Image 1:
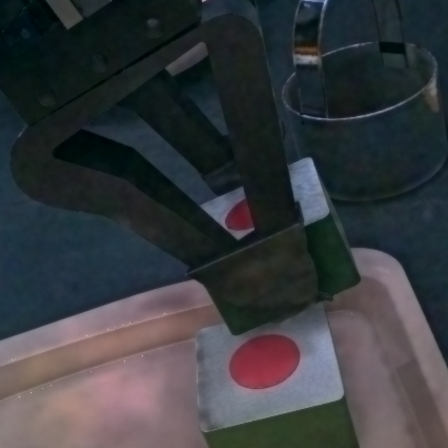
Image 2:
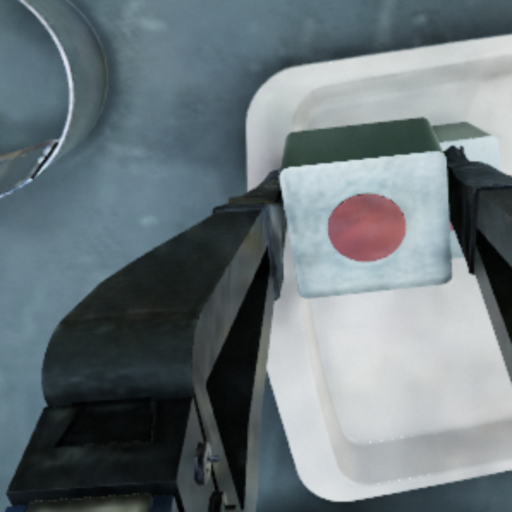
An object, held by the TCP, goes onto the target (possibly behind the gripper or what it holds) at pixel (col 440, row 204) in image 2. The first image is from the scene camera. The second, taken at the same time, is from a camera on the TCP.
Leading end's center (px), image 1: [289, 275]
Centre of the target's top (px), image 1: [263, 359]
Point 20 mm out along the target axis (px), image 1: [243, 301]
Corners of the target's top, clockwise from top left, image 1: [193, 328], [322, 295], [345, 396], [197, 432]
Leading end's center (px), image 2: [363, 185]
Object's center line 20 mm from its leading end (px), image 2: [368, 225]
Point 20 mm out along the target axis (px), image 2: [465, 230]
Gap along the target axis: 6.0 mm
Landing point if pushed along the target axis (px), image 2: [359, 178]
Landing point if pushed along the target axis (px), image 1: [294, 292]

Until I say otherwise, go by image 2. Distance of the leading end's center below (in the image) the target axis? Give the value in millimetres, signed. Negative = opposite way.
-8.6

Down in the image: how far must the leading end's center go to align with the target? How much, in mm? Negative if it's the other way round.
8.6

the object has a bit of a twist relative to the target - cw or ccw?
ccw

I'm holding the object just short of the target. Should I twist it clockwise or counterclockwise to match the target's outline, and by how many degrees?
Clockwise, 2 degrees.

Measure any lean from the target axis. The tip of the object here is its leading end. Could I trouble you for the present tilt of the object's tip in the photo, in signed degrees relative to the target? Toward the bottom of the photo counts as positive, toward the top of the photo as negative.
-10°

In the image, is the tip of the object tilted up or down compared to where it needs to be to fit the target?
up

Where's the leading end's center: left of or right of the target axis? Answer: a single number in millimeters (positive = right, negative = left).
-23.8

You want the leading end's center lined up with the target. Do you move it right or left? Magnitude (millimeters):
Right, 23.8 mm
